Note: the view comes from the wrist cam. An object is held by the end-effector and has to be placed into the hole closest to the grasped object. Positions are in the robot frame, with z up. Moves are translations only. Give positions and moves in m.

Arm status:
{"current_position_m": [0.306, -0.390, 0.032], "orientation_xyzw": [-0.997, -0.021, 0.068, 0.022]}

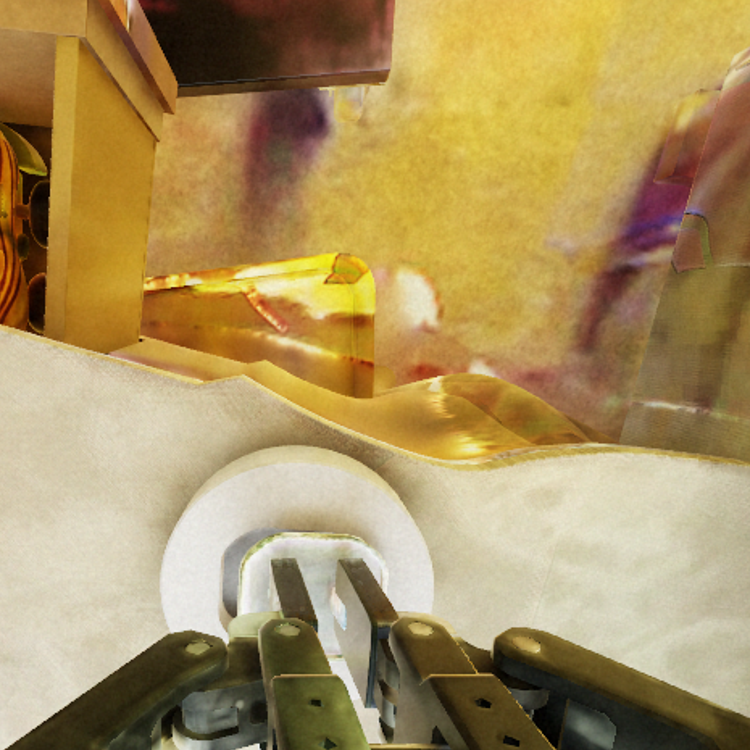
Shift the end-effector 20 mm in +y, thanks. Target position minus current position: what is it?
[0.000, 0.020, 0.000]

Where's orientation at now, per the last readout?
[-0.997, -0.021, 0.068, 0.022]
